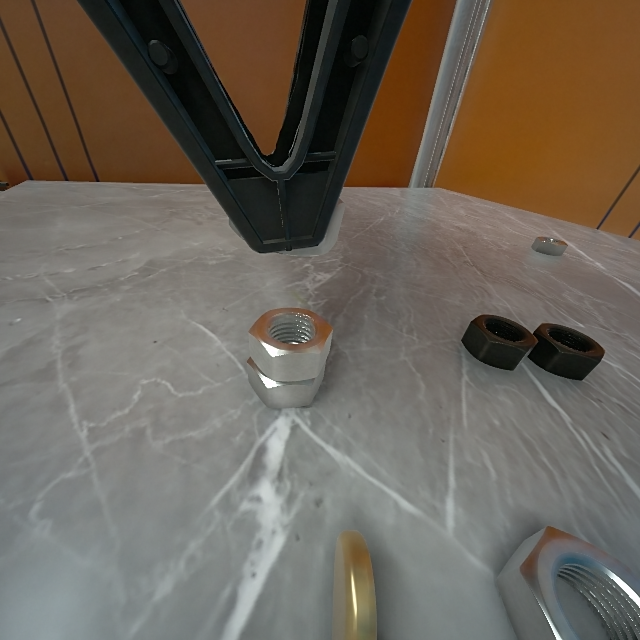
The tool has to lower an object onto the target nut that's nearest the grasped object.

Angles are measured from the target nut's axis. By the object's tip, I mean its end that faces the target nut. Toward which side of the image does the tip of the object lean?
Left
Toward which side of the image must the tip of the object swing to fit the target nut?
Right
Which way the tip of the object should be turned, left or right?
It should be turned to the right.
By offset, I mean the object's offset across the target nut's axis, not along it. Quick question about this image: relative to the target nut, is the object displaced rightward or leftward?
It's displaced leftward.
